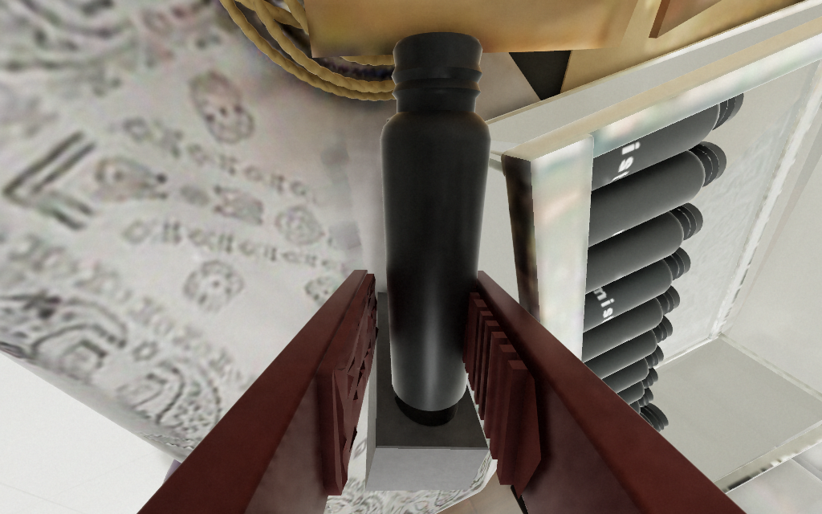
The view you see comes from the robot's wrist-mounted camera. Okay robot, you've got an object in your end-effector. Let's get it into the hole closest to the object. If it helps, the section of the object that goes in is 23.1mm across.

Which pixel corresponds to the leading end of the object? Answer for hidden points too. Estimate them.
(429, 380)
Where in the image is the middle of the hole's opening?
(426, 393)
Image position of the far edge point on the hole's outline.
(433, 370)
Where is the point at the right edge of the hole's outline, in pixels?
(458, 407)
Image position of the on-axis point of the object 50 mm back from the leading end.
(433, 228)
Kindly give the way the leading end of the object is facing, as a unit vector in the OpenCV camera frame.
[0.01, 0.91, 0.41]
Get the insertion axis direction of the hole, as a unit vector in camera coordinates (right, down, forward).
[-0.21, 0.89, 0.41]
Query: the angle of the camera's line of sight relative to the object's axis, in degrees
42°
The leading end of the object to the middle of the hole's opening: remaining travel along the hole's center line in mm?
18 mm
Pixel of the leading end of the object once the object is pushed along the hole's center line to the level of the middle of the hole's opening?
(416, 418)
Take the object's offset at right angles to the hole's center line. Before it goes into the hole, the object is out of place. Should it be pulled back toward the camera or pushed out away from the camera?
Pushed out
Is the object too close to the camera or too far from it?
Too close
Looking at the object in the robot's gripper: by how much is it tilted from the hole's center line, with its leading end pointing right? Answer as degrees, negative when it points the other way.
12
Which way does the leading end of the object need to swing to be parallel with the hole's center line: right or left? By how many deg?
left, 12°
